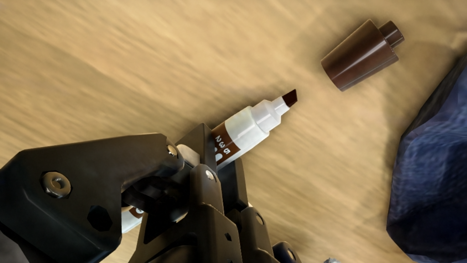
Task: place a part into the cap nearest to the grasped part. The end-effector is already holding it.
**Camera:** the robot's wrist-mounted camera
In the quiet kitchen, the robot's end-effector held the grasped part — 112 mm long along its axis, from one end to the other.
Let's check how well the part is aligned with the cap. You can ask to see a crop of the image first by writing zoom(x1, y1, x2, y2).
zoom(240, 20, 380, 160)
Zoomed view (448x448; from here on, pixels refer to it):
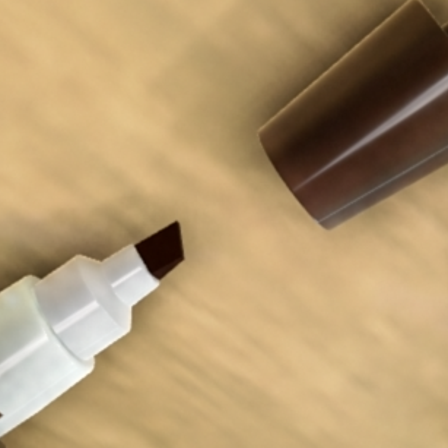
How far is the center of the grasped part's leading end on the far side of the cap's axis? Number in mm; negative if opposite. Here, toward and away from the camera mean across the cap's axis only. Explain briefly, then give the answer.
Leading end at (185, 232), cap at (293, 181)
Gap along the axis ≈ 15.2 mm
Pushed straight in, it lands at (282, 162)
Its miss has a component of 2.1 px to the far side
Scale that way ≈ 1.1 px/mm
Offset = 2.1 / 1.1 = 1.9 mm
So: 1.9
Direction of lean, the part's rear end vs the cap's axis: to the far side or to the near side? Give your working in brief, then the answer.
Leading end at (185, 232)
20 mm back along its center line: (63, 316)
If it were straight, that would be at (68, 315)
The difference has a component of 5.5 px to the near side
At about 2.51 px/mm, that's 5.5 / 2.51 = 2.2 mm
Its rear end leans asin(2.2 / 20) = 6° that way, so its leading end points to the far side
So: near side
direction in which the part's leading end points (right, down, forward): [0.78, -0.54, -0.32]
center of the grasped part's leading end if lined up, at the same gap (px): (194, 251)
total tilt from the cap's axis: 6°
